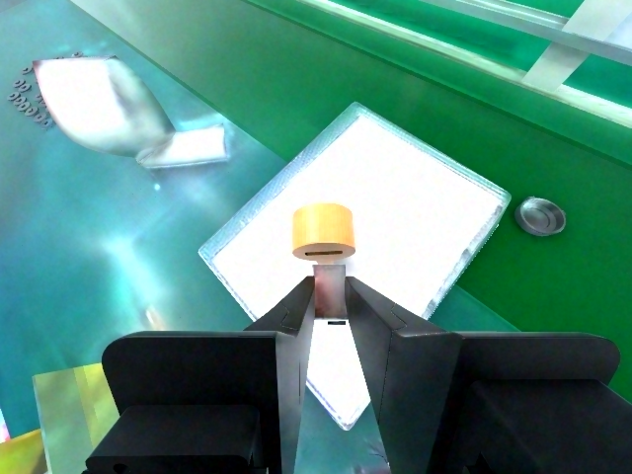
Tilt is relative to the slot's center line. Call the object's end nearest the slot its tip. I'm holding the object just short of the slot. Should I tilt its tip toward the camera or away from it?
Toward the camera.
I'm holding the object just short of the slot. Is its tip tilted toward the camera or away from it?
Away from the camera.
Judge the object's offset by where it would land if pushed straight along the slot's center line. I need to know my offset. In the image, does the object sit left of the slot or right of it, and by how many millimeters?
Right of it, 2.4 mm
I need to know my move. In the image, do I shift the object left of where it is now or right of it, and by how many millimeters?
Left of it, 2.4 mm
